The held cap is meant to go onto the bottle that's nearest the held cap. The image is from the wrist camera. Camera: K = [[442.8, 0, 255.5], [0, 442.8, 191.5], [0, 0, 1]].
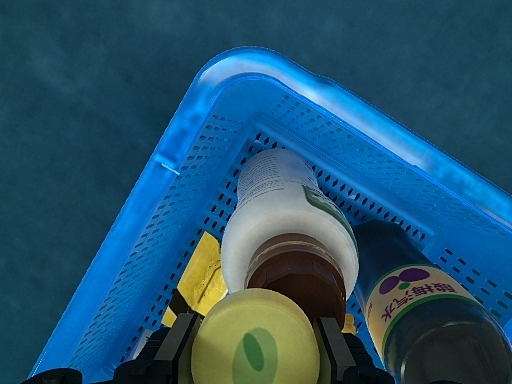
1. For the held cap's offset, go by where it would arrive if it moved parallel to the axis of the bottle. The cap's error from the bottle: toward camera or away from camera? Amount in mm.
Away from camera, 5.6 mm.

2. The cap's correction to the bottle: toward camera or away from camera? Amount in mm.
Toward camera, 5.6 mm.

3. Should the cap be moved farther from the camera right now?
No

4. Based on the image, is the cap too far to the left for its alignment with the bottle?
Yes

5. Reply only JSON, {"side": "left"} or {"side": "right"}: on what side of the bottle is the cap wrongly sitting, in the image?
{"side": "left"}

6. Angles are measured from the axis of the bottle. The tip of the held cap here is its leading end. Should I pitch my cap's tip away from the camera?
No.
